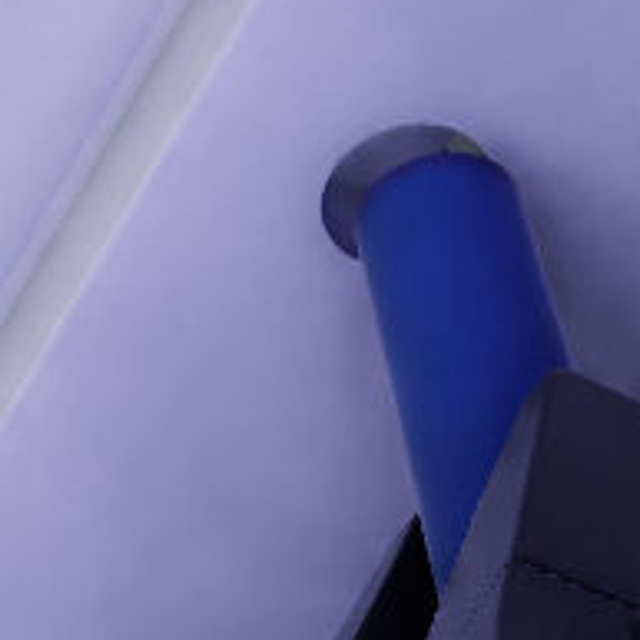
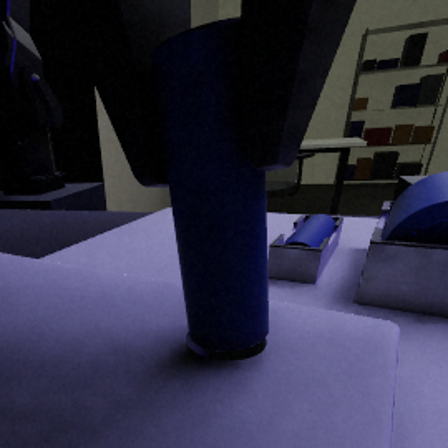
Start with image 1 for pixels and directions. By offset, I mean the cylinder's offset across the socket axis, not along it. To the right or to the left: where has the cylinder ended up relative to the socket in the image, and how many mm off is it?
To the right, 2.1 mm
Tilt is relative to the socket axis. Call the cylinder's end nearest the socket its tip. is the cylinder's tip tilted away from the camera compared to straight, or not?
no
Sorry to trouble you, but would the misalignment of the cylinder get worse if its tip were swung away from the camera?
No
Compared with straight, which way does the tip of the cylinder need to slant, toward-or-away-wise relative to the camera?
Away from the camera
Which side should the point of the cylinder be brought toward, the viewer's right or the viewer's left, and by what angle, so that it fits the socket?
The viewer's left, 4°
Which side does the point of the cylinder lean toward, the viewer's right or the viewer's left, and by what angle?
The viewer's right, 4°
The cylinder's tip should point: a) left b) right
a
